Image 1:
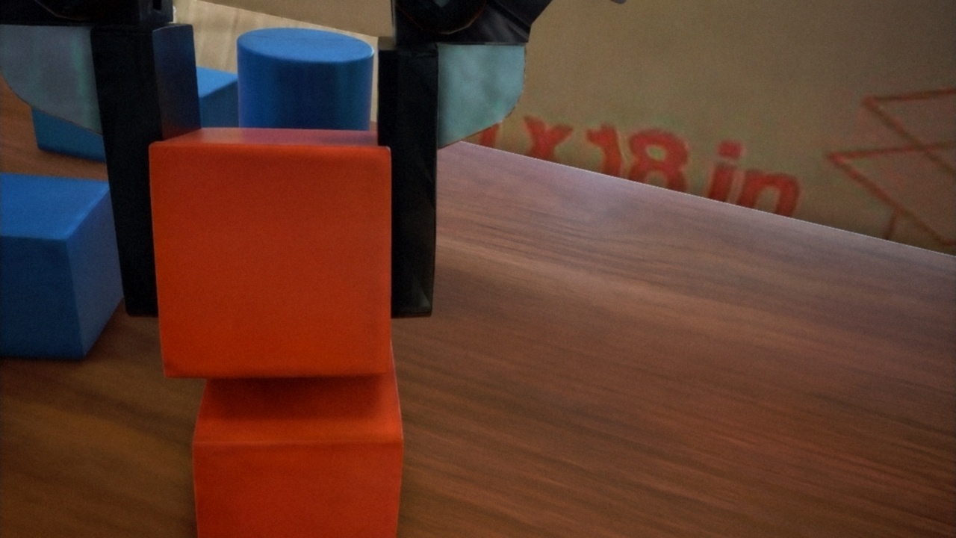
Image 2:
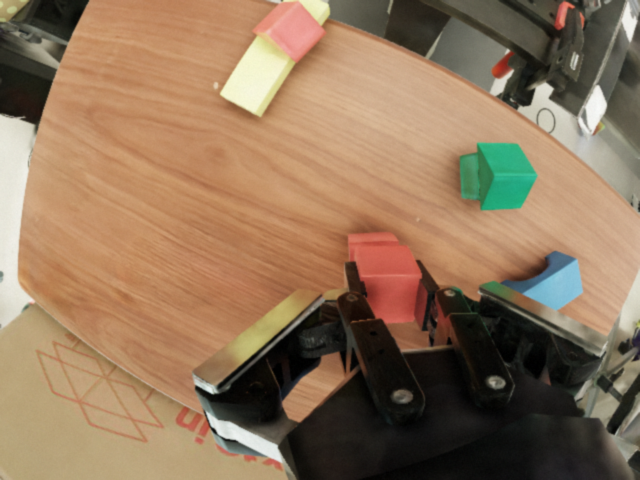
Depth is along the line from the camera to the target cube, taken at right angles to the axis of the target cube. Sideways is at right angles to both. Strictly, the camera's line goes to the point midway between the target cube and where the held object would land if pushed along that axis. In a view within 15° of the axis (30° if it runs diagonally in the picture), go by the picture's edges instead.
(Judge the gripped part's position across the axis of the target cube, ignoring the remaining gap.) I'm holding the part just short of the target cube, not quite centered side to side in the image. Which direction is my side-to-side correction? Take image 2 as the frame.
Leftward.

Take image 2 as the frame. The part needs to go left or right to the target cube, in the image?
Left

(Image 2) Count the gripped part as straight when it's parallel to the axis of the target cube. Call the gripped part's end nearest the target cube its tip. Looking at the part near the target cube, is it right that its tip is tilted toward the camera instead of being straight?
Yes

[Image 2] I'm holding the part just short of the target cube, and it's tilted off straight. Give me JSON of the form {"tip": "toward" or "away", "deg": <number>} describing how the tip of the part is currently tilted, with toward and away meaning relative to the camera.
{"tip": "toward", "deg": 15.4}

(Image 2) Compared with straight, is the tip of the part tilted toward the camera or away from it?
The tip is tilted 15.4° toward the camera.

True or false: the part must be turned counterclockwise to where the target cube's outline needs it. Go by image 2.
True
